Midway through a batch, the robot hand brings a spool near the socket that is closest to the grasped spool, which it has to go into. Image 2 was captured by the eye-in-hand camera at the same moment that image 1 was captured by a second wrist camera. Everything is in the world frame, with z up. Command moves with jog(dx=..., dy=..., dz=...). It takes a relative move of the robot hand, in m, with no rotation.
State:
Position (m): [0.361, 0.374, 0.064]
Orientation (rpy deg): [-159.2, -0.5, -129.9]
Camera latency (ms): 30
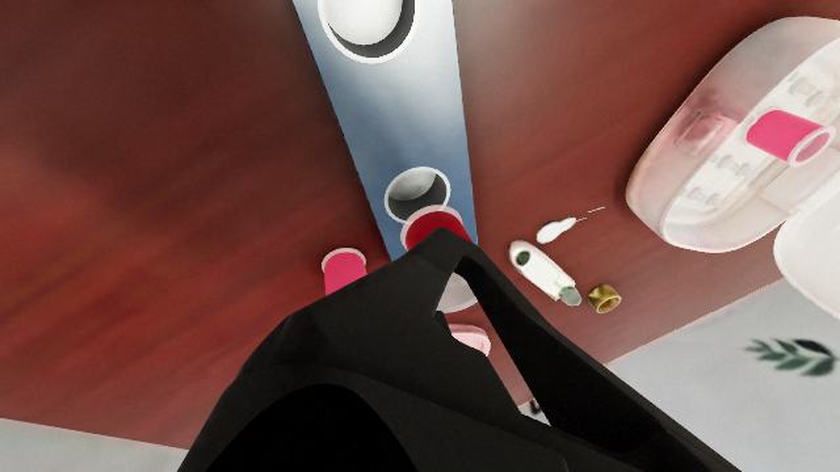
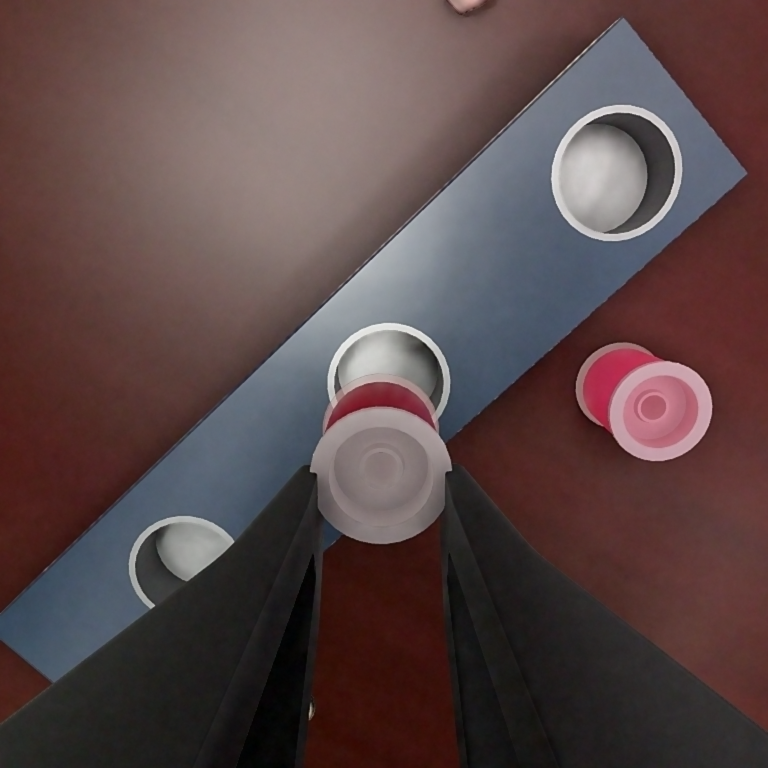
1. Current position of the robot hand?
[0.361, 0.374, 0.064]
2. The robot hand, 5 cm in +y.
jog(dx=0.000, dy=0.050, dz=0.000)
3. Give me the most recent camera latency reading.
30 ms
